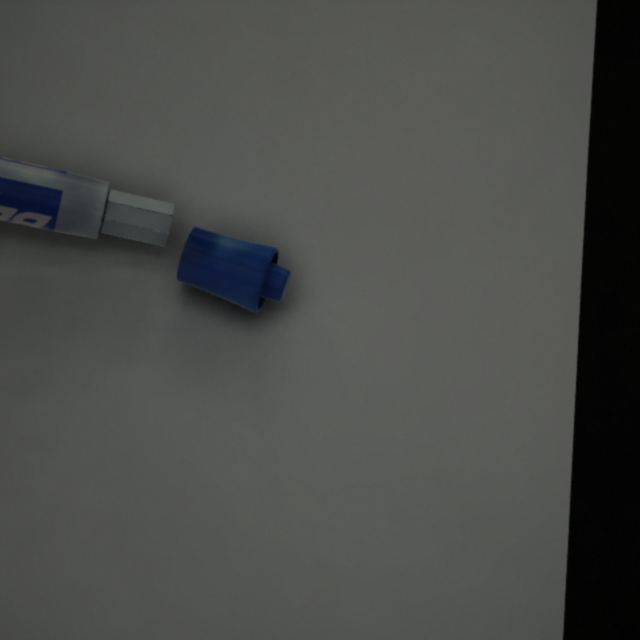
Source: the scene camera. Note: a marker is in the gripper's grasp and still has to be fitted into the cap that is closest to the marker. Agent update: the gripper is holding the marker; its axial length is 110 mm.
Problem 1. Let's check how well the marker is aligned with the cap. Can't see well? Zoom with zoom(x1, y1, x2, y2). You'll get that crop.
zoom(0, 130, 260, 390)
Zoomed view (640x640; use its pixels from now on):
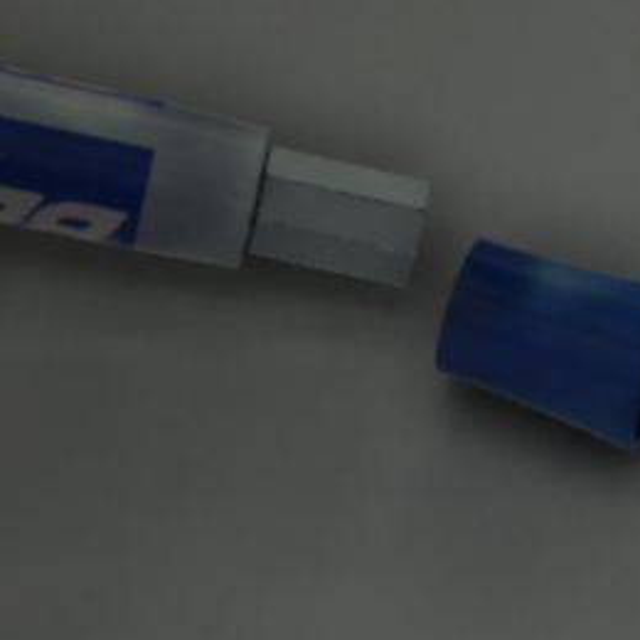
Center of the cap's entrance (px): (460, 305)
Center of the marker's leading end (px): (416, 233)
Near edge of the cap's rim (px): (449, 301)
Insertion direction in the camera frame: [0.94, 0.31, -0.11]
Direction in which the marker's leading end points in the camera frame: [0.97, 0.21, 0.14]
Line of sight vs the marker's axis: 86°
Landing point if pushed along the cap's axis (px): (479, 254)
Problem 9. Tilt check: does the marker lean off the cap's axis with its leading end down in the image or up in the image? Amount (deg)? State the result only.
Up, 6°
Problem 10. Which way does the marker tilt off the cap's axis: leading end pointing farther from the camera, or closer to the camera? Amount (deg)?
Farther, 14°
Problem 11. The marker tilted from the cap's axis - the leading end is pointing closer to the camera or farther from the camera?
Farther
